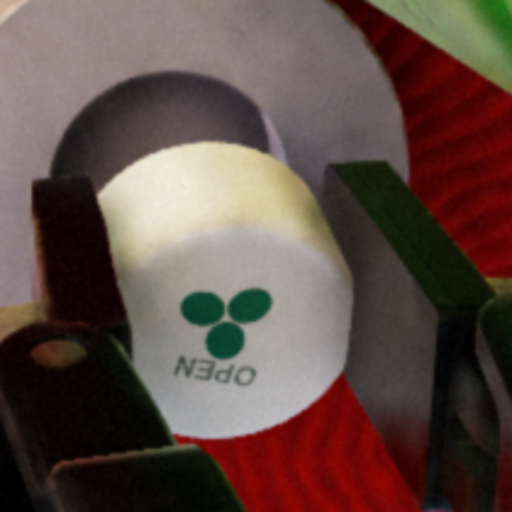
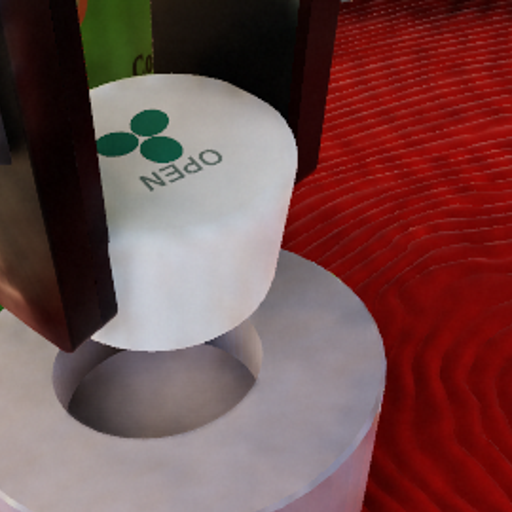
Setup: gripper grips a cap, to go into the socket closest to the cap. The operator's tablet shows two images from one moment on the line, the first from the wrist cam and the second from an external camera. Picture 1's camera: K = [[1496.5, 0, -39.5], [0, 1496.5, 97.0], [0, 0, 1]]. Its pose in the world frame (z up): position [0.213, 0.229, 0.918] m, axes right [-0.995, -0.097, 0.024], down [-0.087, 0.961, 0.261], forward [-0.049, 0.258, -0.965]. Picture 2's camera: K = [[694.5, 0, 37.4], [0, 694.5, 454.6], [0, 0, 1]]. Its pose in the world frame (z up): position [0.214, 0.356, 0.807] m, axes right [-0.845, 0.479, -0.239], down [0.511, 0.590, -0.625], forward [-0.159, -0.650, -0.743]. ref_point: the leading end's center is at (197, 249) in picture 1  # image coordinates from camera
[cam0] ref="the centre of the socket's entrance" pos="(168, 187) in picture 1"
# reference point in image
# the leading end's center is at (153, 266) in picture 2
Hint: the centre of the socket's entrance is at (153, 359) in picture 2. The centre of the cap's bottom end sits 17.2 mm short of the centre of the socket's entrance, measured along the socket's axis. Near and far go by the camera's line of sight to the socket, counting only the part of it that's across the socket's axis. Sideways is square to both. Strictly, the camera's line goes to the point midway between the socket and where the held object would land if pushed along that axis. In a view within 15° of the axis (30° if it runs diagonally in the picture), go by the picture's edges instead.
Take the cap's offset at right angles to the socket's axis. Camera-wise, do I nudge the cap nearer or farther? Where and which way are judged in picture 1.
nearer

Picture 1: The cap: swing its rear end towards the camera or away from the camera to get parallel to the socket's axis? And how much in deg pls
Towards, 10°

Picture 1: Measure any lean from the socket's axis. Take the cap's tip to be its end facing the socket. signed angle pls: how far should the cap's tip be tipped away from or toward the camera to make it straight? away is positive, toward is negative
+10°

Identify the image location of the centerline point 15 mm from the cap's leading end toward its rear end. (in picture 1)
(221, 322)

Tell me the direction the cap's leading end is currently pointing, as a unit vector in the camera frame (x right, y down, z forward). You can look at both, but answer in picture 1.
[-0.04, -0.44, 0.90]

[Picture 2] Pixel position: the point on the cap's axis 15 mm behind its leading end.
(155, 165)

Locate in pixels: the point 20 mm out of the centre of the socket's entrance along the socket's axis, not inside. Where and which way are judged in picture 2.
(135, 245)

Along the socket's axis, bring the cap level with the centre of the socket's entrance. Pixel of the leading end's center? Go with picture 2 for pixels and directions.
(166, 362)

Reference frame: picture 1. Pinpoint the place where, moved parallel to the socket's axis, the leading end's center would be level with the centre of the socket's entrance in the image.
(174, 202)
